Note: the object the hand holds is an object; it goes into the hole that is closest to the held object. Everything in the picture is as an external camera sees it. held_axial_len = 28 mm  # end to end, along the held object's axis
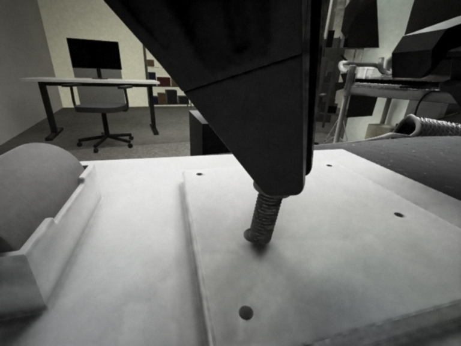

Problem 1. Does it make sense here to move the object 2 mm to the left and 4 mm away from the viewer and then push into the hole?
Not yet. Swing the object's tail end 7 degrees to the left, pivoting on its leading end. Then make that move, and slide it straight in.

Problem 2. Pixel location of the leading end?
[259, 237]

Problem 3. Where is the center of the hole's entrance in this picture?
[255, 235]

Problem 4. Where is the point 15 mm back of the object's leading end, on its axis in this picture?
[268, 202]

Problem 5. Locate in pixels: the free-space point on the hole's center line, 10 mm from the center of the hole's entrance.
[257, 212]

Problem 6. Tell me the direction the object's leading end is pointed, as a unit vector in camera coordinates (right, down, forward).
[-0.15, 0.90, 0.42]

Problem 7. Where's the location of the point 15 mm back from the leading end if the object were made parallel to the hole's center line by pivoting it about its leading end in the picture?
[263, 201]

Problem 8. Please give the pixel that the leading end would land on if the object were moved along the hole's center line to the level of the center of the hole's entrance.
[259, 241]
